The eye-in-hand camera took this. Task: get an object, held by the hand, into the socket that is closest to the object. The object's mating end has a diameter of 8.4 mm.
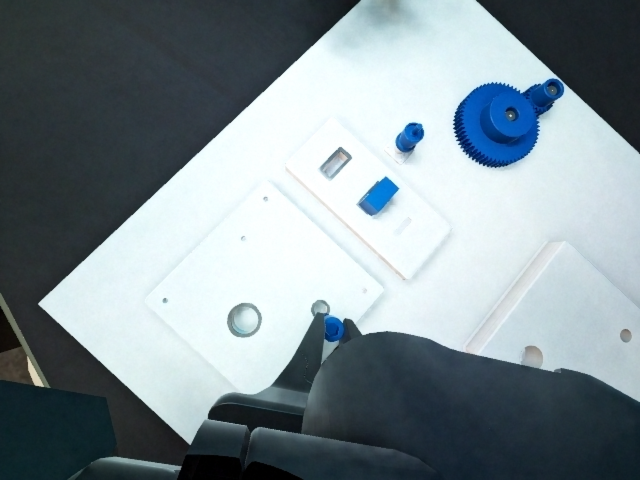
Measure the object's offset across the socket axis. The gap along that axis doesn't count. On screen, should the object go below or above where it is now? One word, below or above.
above
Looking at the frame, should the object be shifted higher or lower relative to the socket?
Higher
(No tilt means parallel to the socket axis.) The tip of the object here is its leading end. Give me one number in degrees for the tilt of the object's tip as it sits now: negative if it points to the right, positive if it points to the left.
+3°
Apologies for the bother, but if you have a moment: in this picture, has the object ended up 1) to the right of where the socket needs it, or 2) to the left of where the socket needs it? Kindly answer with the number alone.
1
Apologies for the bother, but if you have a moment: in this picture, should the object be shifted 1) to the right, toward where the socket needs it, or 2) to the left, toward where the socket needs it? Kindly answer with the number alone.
2
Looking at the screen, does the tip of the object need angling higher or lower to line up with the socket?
Higher
